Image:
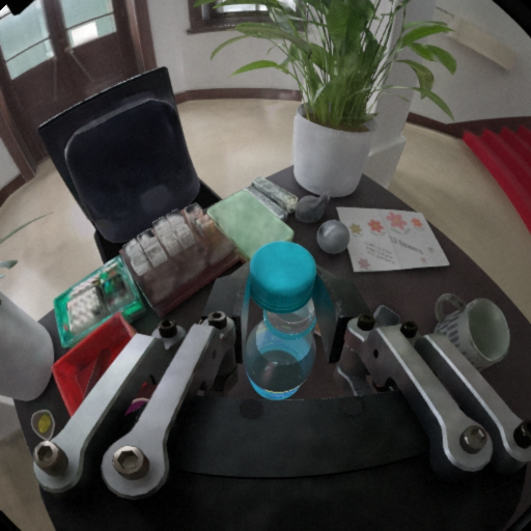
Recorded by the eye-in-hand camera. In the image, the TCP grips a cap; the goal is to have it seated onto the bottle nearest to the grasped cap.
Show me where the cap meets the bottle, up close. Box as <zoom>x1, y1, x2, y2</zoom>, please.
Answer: <zoom>230, 230, 370, 370</zoom>
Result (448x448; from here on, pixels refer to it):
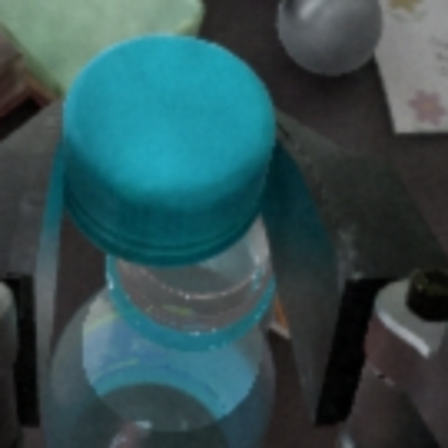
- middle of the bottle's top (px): (200, 231)
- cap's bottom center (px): (162, 175)
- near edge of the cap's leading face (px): (143, 268)
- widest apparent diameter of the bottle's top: 153 px
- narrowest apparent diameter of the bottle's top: 138 px
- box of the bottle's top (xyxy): [124, 165, 276, 304]
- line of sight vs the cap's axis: 32°
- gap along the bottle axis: 5.2 mm
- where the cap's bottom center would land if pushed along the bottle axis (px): (160, 191)
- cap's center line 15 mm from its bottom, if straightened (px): (169, 123)

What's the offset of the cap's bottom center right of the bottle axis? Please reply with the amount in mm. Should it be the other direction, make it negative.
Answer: -7.4

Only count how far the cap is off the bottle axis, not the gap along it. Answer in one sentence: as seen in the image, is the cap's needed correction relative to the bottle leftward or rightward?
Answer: Its needed correction is rightward.

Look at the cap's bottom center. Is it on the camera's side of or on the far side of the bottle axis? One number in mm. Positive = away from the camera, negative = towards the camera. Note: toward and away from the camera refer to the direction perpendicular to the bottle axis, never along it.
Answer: 5.8
